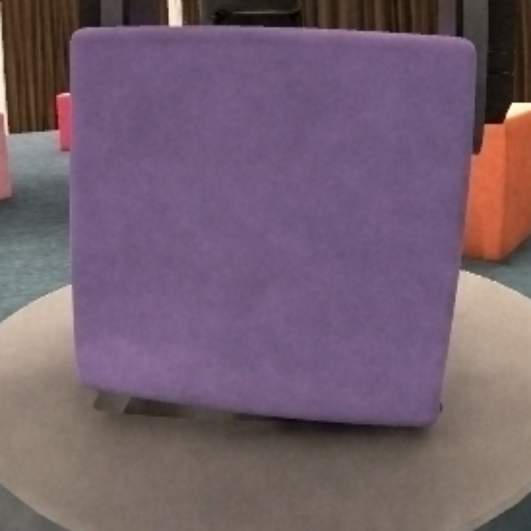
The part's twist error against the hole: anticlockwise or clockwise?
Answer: The twist error is clockwise.
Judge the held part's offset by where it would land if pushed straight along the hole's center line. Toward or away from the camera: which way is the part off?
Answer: Toward the camera
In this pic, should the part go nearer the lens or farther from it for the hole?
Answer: Farther
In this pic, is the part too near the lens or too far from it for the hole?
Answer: Too near
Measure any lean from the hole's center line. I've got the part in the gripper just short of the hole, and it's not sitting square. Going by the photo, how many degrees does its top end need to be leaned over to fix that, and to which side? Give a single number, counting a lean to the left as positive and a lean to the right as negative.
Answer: 4°
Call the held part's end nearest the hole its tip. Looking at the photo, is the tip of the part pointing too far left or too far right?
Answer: It's pointing too far left.
